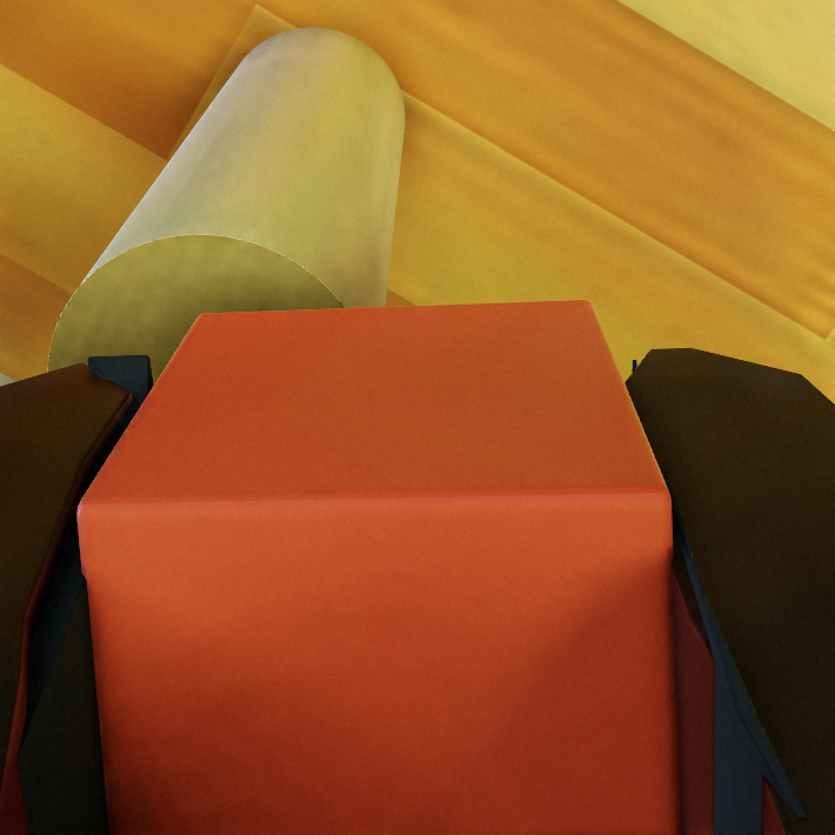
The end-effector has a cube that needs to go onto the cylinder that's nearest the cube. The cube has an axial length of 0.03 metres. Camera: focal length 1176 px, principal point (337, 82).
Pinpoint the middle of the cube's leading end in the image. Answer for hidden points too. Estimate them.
(403, 494)
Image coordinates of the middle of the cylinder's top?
(209, 389)
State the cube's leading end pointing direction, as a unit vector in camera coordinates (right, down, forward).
[0.09, -0.11, 0.99]
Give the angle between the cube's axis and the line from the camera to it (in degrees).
26°
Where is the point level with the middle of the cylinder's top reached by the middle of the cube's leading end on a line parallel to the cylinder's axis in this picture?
(408, 401)
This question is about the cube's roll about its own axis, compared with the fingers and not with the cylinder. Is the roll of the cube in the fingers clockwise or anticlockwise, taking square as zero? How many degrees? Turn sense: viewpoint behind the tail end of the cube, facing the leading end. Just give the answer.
0°
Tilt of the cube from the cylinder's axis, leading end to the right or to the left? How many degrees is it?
Right, 2°
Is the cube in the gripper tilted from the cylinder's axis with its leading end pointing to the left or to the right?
Right
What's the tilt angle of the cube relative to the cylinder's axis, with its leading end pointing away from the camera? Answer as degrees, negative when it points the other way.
8
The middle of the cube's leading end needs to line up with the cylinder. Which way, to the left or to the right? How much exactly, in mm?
Left, 17.2 mm
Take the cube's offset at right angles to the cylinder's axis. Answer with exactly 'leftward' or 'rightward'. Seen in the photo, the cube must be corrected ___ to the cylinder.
leftward
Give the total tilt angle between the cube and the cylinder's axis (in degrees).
8°
